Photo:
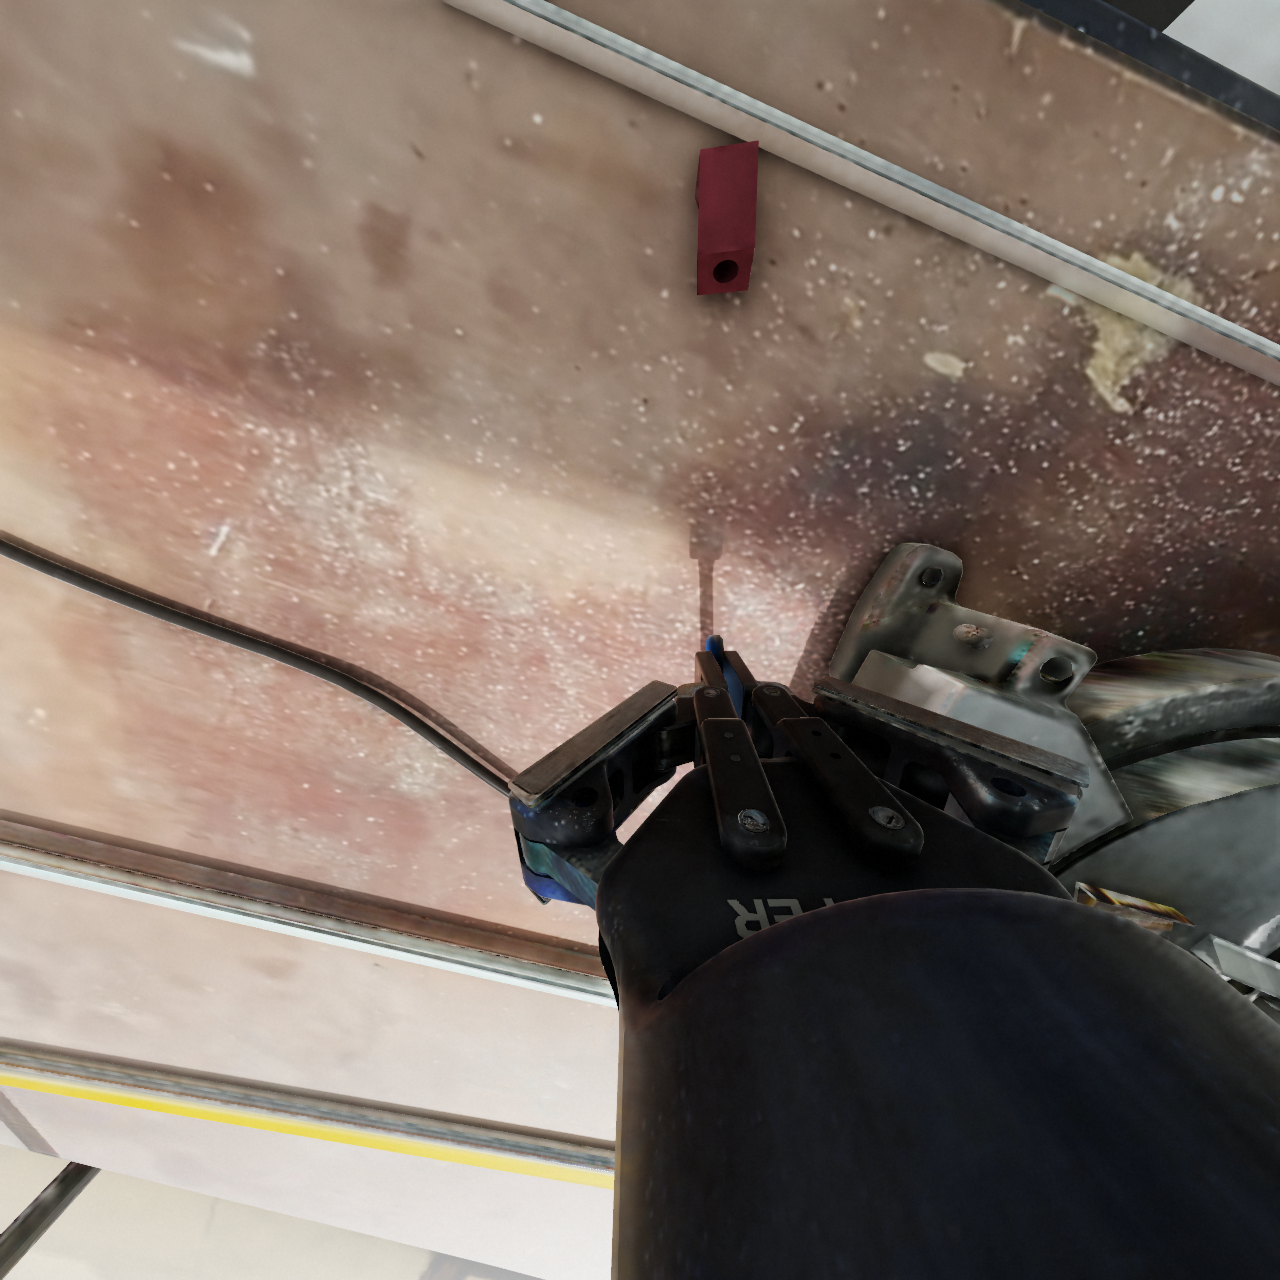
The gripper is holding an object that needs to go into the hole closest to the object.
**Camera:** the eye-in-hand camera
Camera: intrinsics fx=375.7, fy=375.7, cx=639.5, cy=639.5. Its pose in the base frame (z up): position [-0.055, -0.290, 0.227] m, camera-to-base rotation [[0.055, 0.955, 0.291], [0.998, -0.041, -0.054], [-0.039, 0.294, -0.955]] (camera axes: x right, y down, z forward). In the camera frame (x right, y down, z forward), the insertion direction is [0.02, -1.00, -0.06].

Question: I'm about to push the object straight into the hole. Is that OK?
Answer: Not yet. Swing the object's rear end 3.5 deg left and 5.8 deg away from the camera, pivoting on its leading end. Then slide it straight in.

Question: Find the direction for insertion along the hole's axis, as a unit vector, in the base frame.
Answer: [-0.97, 0.06, -0.24]

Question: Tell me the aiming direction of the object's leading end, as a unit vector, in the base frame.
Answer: [-0.94, 0.02, -0.35]

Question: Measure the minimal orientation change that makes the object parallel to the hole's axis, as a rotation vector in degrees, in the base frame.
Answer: [1, 6, -2]

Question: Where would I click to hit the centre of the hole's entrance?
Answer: (725, 271)

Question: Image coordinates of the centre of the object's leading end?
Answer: (714, 635)

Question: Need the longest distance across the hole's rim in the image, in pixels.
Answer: 27 px

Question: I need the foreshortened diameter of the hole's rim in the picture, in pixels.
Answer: 21 px

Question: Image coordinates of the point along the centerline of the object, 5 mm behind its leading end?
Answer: (714, 646)

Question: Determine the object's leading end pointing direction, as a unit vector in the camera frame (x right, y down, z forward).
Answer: [-0.02, -1.00, 0.06]

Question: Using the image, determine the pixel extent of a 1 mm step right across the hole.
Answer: 2.4

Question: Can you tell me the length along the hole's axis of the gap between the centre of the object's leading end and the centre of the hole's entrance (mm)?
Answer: 156.1 mm

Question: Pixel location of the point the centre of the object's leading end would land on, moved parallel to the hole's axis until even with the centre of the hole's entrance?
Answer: (725, 271)

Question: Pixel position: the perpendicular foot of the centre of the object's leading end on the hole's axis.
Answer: (714, 635)
